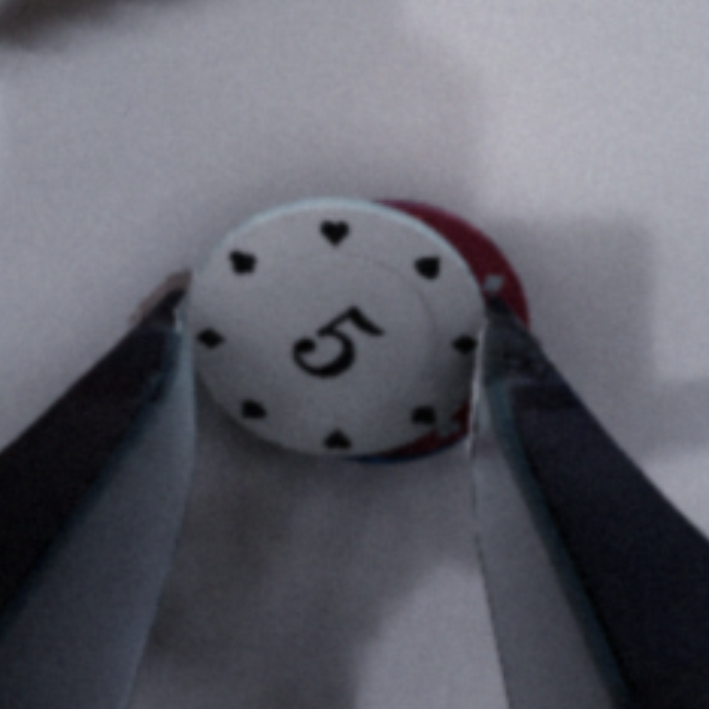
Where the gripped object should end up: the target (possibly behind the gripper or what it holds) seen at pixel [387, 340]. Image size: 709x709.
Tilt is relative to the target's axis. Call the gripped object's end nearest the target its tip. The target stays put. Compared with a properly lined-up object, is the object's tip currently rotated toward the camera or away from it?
The tip is rotated 7° toward the camera.

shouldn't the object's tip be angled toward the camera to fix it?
no

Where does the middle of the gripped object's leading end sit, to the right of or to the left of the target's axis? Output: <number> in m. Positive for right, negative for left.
-0.0067

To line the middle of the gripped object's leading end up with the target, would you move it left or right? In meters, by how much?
0.0067 m right

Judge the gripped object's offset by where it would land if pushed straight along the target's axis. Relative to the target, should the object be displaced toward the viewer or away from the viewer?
Away from the viewer

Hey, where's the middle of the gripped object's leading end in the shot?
(336,331)

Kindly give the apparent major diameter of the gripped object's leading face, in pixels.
296

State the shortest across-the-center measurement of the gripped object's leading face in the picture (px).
247

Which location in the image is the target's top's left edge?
(241,335)

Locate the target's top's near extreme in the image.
(390,203)

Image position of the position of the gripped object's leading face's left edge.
(190,322)

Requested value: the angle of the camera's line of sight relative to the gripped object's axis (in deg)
31

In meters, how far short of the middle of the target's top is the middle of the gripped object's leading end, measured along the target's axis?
0.0028 m

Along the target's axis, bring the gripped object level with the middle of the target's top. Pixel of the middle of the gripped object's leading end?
(337,323)
